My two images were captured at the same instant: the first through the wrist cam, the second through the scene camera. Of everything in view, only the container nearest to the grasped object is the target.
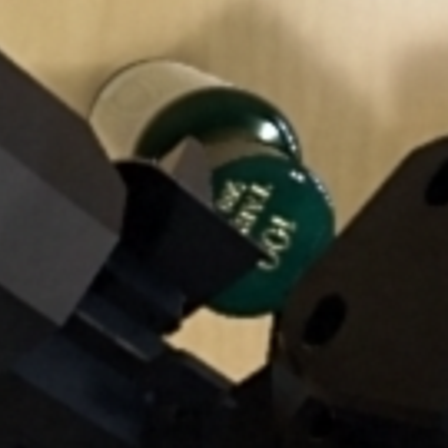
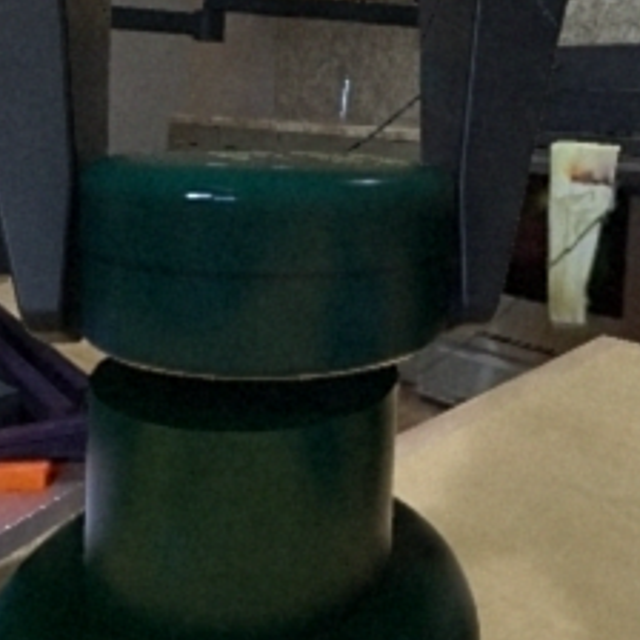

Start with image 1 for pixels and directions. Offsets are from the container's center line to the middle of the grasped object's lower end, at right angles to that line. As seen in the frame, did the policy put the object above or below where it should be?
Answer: Below
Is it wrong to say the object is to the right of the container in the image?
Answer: Yes
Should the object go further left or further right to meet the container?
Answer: right
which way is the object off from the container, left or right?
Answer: left
